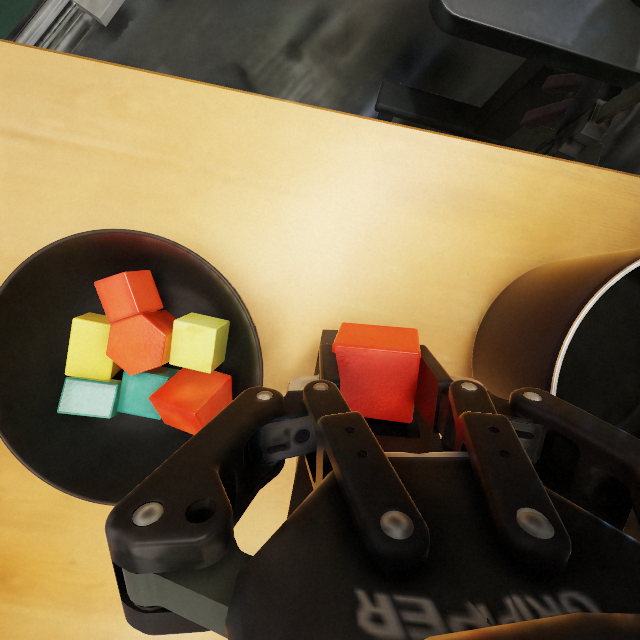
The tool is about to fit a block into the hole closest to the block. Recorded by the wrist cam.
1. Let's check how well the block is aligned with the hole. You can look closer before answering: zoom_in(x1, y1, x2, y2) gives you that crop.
zoom_in(300, 300, 450, 450)
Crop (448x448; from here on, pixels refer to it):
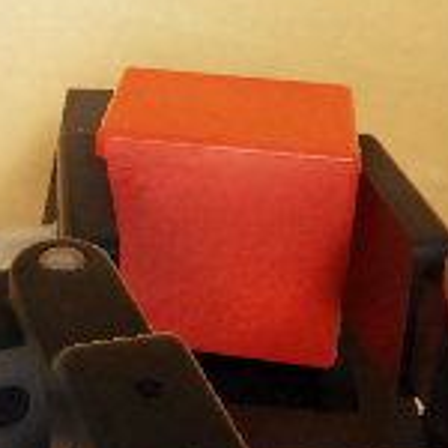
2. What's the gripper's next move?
Swing the block's tail end 4° closer to the camera, pivoting on its leading end. Roll it 7° counterclockwise, as seen from its tail end. Then push it straight in.
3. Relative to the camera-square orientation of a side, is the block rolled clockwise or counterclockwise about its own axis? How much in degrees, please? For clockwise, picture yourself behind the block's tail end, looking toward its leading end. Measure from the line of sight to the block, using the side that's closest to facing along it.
Clockwise, 2°
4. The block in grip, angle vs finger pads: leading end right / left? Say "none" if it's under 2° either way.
none
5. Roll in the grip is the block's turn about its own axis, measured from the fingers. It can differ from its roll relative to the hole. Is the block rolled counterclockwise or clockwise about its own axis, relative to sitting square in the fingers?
Clockwise
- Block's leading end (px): (216, 306)
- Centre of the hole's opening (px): (214, 333)
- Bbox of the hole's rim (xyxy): [79, 266, 361, 413]
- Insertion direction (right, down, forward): [-0.01, 0.89, 0.45]
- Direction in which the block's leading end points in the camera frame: [-0.01, 0.92, 0.38]
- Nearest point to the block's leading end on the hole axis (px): (217, 310)
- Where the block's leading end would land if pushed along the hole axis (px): (214, 330)
